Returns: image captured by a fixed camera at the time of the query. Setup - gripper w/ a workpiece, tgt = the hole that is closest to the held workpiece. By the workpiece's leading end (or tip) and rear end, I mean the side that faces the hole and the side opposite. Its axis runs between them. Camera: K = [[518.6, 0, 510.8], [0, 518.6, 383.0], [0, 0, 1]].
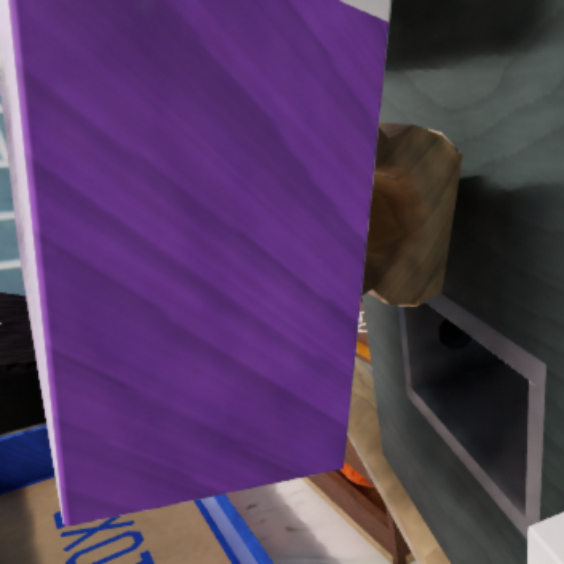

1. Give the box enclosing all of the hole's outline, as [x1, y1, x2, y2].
[403, 287, 526, 513]
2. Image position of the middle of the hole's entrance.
(455, 384)
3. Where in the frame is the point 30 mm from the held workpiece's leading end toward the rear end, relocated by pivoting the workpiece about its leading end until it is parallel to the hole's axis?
(109, 224)
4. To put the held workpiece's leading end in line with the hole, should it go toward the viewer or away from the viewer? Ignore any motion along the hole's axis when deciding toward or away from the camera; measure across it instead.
away
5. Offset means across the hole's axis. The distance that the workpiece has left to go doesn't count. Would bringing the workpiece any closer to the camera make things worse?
Yes
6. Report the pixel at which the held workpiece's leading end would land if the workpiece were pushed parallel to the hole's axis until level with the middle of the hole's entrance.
(426, 199)
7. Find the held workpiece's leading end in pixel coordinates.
(374, 203)
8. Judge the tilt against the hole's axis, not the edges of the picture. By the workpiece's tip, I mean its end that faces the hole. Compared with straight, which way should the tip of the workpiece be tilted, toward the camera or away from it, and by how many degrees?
Toward the camera, 15°
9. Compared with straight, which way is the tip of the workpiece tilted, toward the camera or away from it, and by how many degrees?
Away from the camera, 15°
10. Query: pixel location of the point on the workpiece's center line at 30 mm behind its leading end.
(95, 157)
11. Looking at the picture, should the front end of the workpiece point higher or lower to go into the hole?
higher
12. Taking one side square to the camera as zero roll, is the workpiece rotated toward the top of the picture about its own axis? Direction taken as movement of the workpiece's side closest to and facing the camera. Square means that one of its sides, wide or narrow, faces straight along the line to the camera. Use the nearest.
no
